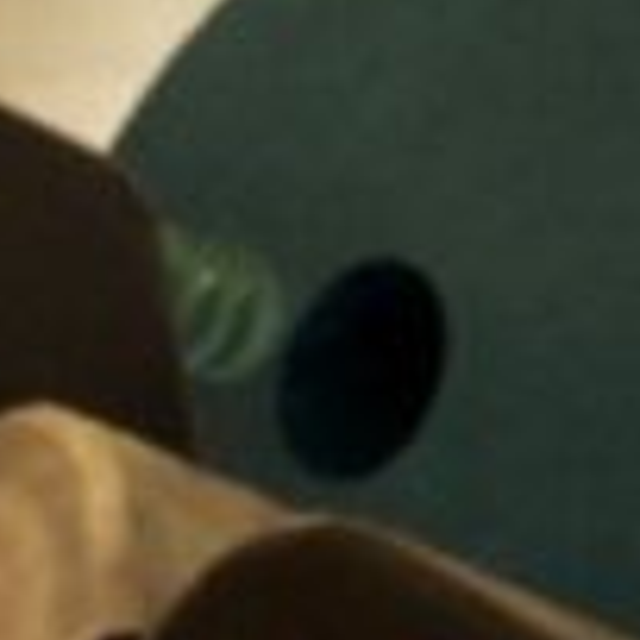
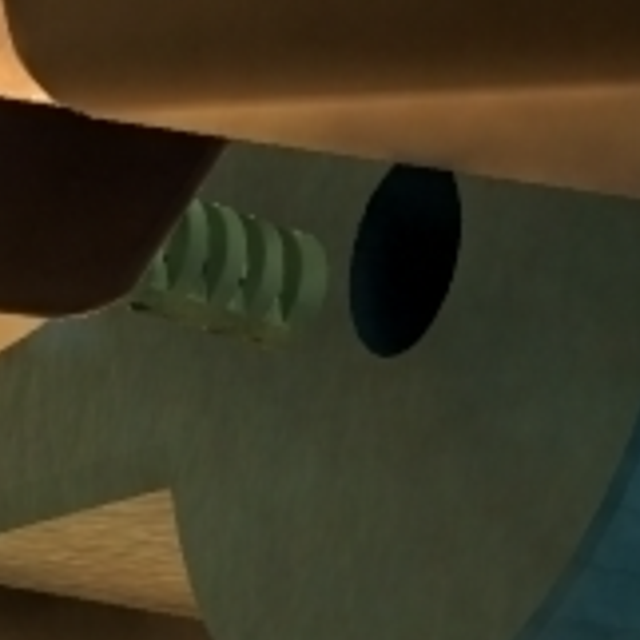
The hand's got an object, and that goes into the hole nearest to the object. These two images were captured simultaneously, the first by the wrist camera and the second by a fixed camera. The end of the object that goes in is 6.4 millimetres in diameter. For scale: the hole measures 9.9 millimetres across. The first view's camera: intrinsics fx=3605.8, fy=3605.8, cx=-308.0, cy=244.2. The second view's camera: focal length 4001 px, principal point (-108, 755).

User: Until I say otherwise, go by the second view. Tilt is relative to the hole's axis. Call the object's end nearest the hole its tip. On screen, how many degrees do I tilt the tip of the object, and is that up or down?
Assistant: 4.1°, up
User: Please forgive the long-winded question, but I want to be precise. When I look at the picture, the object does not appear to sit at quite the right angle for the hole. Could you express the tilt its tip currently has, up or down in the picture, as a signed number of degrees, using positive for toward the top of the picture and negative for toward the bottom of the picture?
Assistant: -4.1°
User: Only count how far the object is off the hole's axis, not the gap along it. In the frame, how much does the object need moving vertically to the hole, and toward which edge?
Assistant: 2.9 mm, toward the top edge
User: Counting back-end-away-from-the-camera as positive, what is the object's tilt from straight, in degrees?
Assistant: -5.5 degrees
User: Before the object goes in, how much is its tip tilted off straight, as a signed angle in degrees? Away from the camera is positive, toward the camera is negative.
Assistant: +5.5°
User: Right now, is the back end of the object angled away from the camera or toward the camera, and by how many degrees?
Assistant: Toward the camera, 5.5 degrees
